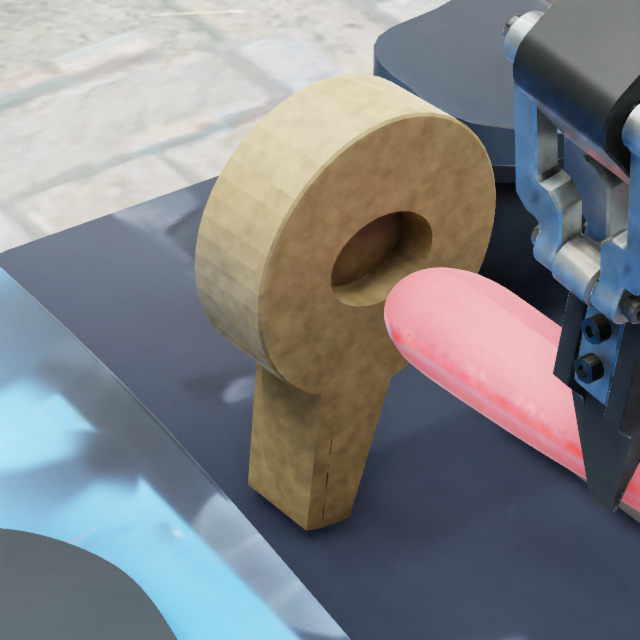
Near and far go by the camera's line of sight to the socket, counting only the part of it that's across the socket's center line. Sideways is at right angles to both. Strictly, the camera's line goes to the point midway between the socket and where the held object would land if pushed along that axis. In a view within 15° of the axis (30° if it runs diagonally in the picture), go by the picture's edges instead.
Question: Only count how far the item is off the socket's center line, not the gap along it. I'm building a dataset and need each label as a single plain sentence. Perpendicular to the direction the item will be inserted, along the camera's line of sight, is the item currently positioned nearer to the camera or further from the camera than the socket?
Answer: It is positioned further from the camera.

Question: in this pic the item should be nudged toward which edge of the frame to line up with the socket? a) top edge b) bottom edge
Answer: a

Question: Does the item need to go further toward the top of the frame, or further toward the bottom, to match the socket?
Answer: Further toward the top

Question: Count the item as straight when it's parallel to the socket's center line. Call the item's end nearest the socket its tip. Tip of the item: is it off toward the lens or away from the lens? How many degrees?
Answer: Away from the lens, 2°

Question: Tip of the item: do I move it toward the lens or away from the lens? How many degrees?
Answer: Toward the lens, 2°
